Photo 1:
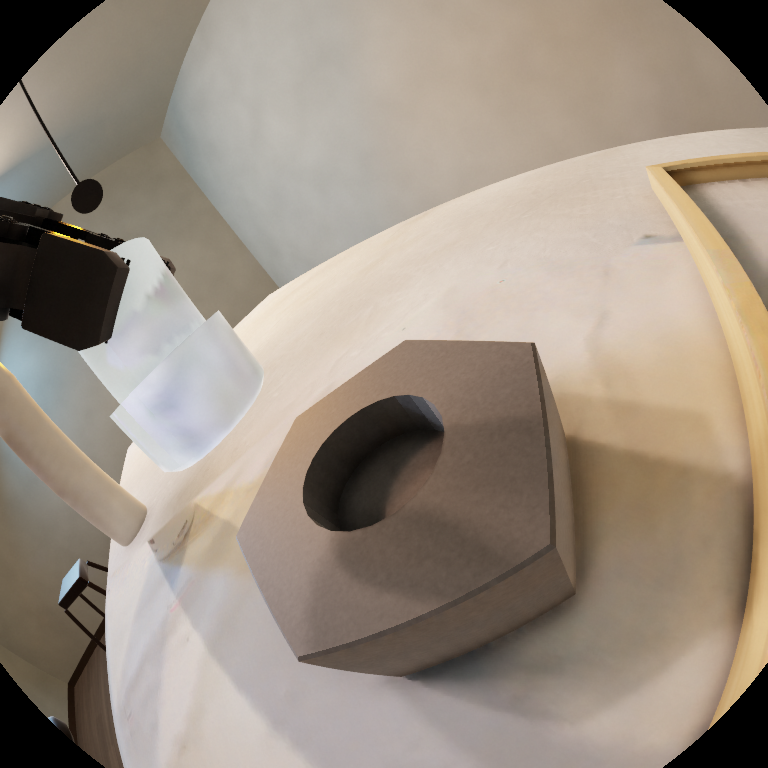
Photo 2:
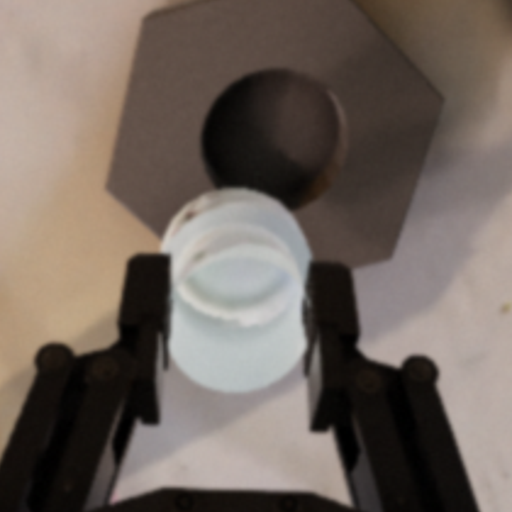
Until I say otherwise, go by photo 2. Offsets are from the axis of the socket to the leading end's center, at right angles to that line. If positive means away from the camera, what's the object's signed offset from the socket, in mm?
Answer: +20.6 mm
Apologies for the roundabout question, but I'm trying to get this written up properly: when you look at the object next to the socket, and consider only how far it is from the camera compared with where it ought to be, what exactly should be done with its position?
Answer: Move it closer to the camera
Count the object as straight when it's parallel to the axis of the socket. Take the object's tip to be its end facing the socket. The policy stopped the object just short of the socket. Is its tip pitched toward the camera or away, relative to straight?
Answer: Its tip is pitched away from the camera.
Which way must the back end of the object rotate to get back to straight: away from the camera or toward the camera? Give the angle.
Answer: Away from the camera, 3.1°
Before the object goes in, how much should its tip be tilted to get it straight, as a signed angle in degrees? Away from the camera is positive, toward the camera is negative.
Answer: -3.1°
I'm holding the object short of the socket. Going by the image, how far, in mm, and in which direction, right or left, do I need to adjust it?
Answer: 16.8 mm, right
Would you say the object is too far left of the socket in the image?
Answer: Yes
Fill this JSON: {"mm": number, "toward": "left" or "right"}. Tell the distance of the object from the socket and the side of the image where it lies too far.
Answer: {"mm": 16.8, "toward": "left"}
